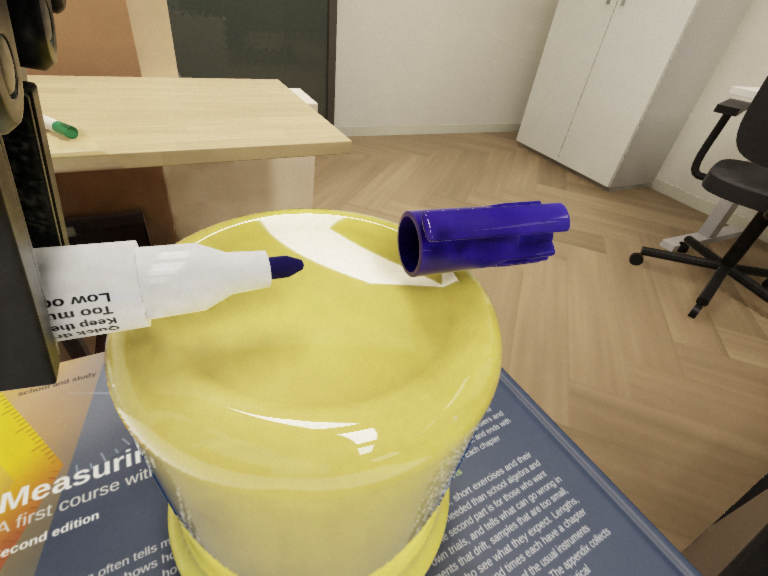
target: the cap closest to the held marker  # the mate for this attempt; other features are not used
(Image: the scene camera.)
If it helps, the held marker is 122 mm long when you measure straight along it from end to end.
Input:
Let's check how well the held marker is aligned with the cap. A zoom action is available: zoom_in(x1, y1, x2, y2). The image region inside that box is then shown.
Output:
zoom_in(50, 100, 480, 530)
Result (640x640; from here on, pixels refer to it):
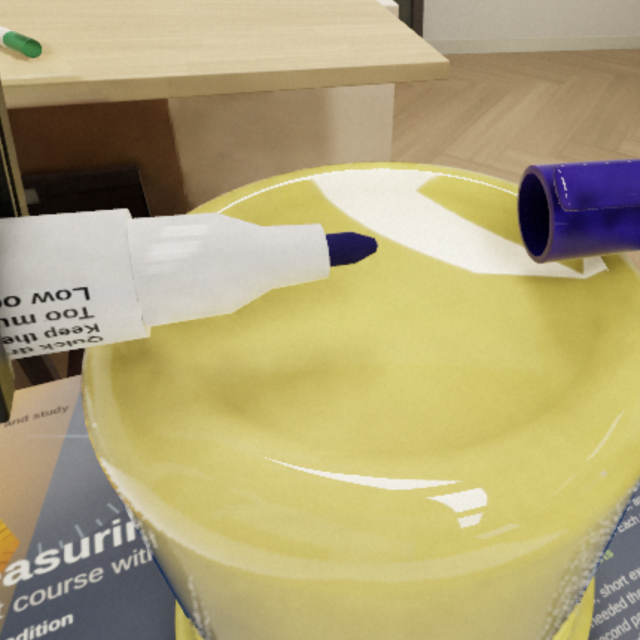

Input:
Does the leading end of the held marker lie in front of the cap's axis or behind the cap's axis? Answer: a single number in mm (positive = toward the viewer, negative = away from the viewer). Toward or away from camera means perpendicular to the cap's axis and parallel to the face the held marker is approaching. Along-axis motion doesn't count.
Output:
5.5

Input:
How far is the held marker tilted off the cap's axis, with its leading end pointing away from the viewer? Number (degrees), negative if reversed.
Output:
10

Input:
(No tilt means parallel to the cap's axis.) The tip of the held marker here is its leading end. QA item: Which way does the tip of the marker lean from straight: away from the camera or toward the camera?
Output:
The tip leans 10° away from the camera.

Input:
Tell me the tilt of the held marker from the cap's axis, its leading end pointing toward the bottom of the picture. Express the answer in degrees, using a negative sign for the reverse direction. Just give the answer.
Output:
-1

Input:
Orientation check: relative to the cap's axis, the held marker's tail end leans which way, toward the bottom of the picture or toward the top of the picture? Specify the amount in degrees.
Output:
Down, 1°
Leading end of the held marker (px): [378, 244]
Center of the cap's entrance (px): [533, 215]
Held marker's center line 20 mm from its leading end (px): [219, 263]
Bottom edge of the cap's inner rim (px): [537, 256]
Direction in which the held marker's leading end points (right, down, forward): [0.88, -0.14, 0.45]
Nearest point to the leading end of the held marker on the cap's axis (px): [372, 230]
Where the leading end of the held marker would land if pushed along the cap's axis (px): [547, 227]
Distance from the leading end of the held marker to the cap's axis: 5.9 mm
